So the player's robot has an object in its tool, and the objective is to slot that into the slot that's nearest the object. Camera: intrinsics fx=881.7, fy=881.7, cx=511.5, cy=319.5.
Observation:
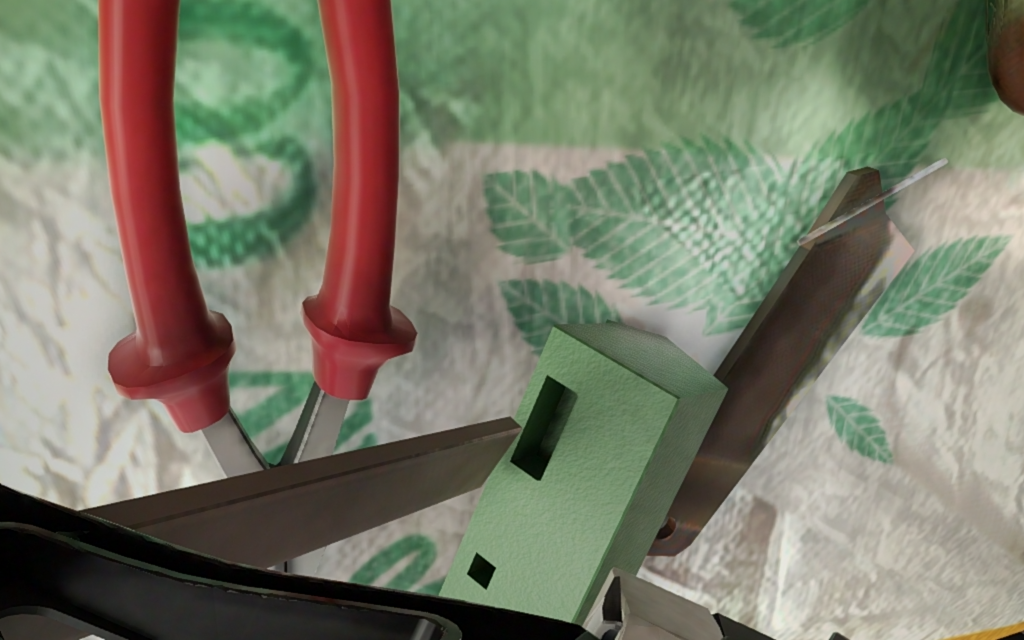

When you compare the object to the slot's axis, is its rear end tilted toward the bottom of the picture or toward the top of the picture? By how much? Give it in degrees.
2 deg down
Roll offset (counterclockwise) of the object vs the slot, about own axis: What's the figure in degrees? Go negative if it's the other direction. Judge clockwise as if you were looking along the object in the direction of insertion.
-11
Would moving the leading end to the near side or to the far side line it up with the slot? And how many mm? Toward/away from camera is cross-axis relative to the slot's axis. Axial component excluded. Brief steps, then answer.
Leading end at (495, 452), slot at (543, 428)
Gap along the axis ≈ 11.7 mm
Pushed straight in, it lands at (520, 446)
Its miss has a component of 26.1 px to the far side
Scale that way ≈ 3.14 px/mm
Offset = 26.1 / 3.14 = 8.3 mm
Answer: 8.3 mm to the near side
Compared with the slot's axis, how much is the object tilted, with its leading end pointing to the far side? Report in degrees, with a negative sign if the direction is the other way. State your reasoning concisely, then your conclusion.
Leading end at (495, 452)
50 mm back along its center line: (382, 487)
If it were straight, that would be at (361, 483)
The difference has a component of 19.0 px to the near side
At about 3.52 px/mm, that's 19.0 / 3.52 = 5.4 mm
Its rear end leans asin(5.4 / 50) = 6° that way, so its leading end points to the far side
Answer: 6
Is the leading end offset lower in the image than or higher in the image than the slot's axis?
Lower
